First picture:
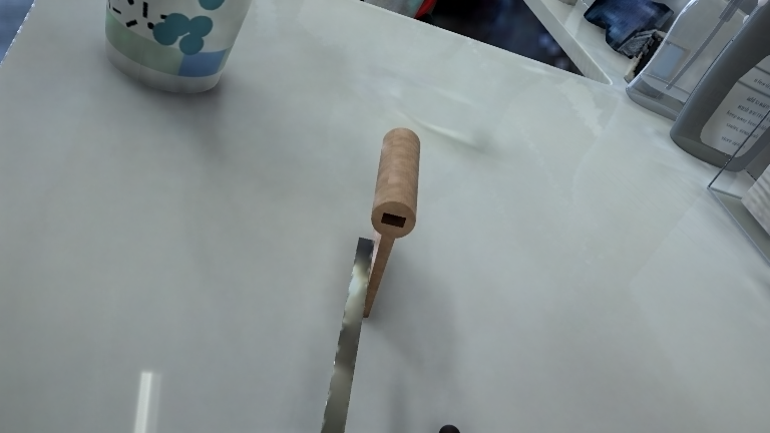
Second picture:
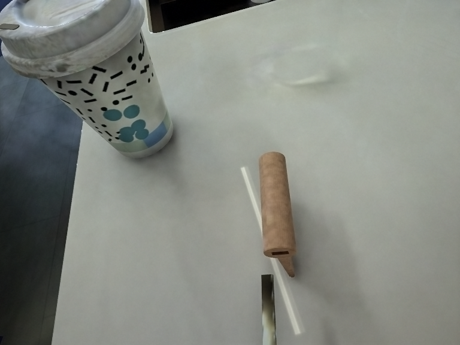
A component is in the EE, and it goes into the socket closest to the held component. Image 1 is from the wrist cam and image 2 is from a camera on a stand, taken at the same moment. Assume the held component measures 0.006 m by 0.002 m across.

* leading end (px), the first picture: (366, 240)
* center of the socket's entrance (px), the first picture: (393, 220)
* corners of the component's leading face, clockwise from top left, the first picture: (359, 236), (375, 240), (373, 245), (357, 241)
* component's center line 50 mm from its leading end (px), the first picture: (350, 330)
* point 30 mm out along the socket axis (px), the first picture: (388, 269)
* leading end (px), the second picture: (267, 275)
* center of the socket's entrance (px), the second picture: (280, 253)
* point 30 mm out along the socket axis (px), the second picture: (285, 319)
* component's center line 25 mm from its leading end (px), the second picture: (269, 330)
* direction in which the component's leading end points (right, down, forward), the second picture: [0.05, -0.80, 0.60]
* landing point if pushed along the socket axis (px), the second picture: (266, 257)
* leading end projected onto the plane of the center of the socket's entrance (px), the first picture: (368, 227)

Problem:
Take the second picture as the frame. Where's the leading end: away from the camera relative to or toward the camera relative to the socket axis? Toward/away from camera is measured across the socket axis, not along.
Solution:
away

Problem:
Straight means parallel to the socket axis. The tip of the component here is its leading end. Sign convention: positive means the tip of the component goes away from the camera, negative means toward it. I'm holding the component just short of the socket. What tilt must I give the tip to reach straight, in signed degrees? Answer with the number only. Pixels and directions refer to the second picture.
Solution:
-1.9

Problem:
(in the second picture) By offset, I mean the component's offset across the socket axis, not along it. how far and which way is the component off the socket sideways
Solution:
7.3 mm left

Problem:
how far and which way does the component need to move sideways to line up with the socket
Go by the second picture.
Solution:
7.3 mm right

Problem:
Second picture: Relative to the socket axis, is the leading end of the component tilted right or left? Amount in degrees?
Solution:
right, 1.2°
